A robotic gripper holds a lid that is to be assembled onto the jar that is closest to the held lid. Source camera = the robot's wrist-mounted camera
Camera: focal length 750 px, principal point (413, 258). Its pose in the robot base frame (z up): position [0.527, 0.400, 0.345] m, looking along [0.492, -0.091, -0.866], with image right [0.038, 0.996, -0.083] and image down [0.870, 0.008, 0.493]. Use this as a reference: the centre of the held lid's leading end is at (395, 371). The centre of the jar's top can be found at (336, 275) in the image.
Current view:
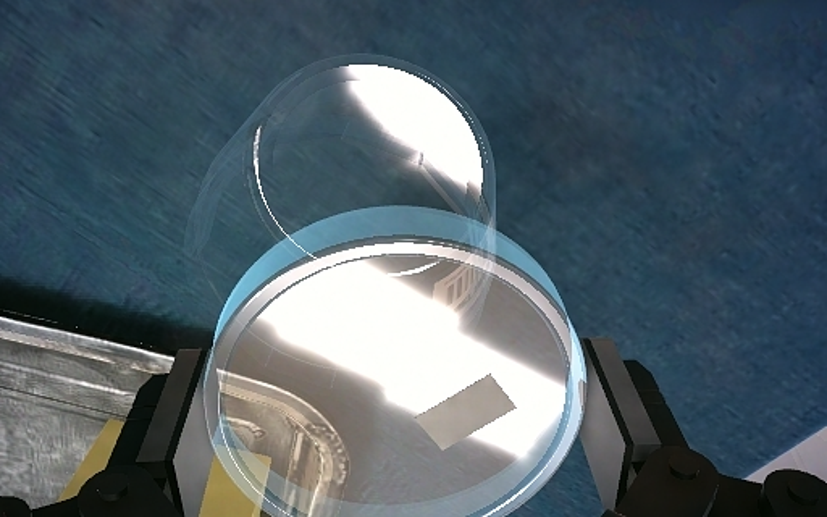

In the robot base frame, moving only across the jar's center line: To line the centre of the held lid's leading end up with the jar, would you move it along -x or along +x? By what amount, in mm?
10.5 mm -x
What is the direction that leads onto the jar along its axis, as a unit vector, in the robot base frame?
[0.00, 0.00, -1.00]
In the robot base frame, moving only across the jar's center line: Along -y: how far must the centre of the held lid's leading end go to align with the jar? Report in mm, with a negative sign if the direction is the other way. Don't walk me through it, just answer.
17.5
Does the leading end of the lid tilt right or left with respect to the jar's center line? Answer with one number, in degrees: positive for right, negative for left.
-8
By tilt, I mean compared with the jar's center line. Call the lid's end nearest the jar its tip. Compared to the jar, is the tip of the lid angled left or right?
Left.
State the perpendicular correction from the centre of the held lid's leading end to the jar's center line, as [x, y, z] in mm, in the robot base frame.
[-10.5, -17.5, 0.0]
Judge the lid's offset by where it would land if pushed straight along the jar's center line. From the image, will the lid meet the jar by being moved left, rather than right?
Yes
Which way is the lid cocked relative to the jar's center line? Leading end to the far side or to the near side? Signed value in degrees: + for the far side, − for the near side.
5
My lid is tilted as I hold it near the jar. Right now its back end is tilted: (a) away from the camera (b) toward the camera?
b
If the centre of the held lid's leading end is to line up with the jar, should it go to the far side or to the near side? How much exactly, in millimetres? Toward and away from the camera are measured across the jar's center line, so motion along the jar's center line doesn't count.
5.4 mm to the near side
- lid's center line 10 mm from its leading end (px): (397, 397)
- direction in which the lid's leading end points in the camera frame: [-0.07, -0.45, 0.89]
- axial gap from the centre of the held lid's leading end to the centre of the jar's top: 25.7 mm
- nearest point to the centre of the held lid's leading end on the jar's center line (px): (316, 333)
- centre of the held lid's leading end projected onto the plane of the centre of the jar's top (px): (405, 310)
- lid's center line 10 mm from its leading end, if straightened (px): (390, 399)
